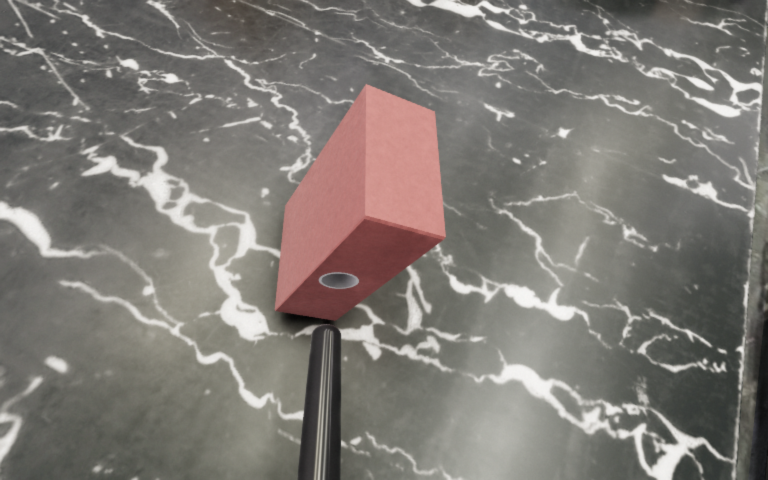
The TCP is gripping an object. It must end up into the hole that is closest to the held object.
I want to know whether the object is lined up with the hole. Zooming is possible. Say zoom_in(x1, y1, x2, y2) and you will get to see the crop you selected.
zoom_in(180, 230, 390, 440)
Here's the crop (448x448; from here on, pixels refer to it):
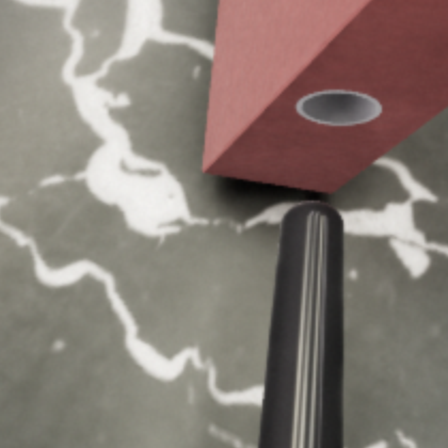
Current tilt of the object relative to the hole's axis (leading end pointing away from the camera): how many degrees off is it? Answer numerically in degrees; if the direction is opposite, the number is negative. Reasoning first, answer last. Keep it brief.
If it were straight, the object would be seen about 71° from end-on
It's seen about 64° from end-on
Its rear end leans 71 - 64 = 7° toward the camera, so its leading end points away from the camera
Final answer: +7
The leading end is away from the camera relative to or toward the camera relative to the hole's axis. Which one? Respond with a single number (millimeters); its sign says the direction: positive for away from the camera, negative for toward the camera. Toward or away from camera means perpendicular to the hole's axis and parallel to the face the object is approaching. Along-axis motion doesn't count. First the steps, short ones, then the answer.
Leading end at (313,204), hole at (339,108)
Gap along the axis ≈ 14.1 mm
Pushed straight in, it lands at (317,113)
Its miss has a component of 6.1 px away from the camera
Scale that way ≈ 2.73 px/mm
Offset = 6.1 / 2.73 = 2.2 mm
Final answer: +2.2
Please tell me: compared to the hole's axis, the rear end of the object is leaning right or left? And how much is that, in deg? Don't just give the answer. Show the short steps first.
Leading end at (313,204)
20 mm back along its center line: (306,344)
If it were straight, that would be at (306,349)
The difference has a component of 0.1 px left
At about 7.61 px/mm, that's 0.1 / 7.61 = 0.0 mm
Its rear end leans asin(0.0 / 20) = 0° that way
Final answer: 0°
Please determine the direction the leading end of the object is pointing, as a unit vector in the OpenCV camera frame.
[-0.03, -0.81, 0.59]
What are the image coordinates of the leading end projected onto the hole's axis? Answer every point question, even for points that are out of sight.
(335,200)
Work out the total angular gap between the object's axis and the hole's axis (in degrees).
7°
